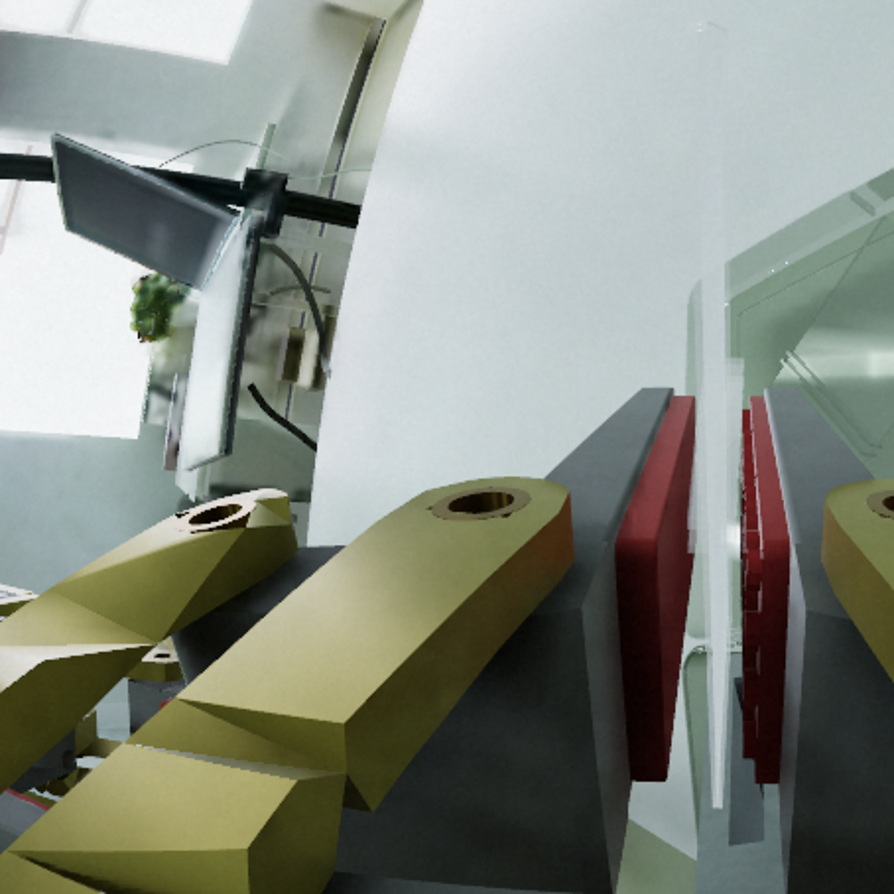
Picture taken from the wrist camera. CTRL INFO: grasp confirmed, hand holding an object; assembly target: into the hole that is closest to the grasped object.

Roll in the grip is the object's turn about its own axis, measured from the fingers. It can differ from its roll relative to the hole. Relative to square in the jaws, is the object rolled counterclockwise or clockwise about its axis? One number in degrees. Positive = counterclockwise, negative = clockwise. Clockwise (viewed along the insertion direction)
-1

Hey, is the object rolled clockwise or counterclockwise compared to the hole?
clockwise

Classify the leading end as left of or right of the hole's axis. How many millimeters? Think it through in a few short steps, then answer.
Leading end at [723, 704], hole at [746, 747]
Gap along the axis ≈ 8.9 mm
Pushed straight in, it lands at [733, 742]
Its miss has a component of 11.5 px left
Scale that way ≈ 5.26 px/mm
Offset = 11.5 / 5.26 = 2.2 mm
Answer: left, 2.2 mm

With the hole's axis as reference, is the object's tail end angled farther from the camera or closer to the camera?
closer

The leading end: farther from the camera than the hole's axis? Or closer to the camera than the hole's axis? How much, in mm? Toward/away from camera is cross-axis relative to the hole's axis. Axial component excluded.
farther, 2.9 mm
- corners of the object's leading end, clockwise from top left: [724, 617], [731, 618], [722, 811], [712, 811]
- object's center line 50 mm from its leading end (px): [719, 471]
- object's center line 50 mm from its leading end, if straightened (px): [656, 445]
